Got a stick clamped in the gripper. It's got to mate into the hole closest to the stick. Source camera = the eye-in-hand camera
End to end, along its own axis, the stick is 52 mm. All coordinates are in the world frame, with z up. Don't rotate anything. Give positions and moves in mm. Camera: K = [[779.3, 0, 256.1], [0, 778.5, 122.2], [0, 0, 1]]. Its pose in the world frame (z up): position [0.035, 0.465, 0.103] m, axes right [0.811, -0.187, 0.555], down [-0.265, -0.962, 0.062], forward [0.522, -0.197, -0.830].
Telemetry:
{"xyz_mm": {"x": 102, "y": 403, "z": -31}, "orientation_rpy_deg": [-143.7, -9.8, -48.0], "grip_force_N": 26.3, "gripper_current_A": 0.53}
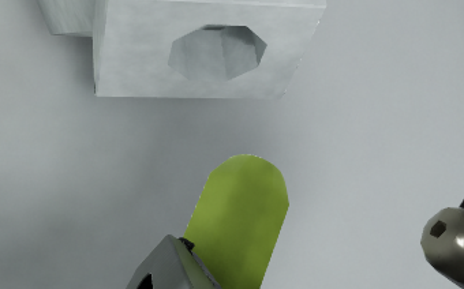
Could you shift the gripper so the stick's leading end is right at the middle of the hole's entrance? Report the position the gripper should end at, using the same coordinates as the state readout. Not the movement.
{"x": 109, "y": 428, "z": -50}
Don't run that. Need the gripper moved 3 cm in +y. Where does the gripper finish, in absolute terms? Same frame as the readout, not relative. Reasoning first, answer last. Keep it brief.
Now at {"x": 102, "y": 403, "z": -31}
Move by {"x": 0, "y": 30, "z": 0}
x: 102 + 0 = 102
y: 403 + 30 = 433
z: -31 + 0 = -31
Final answer: {"x": 102, "y": 433, "z": -31}
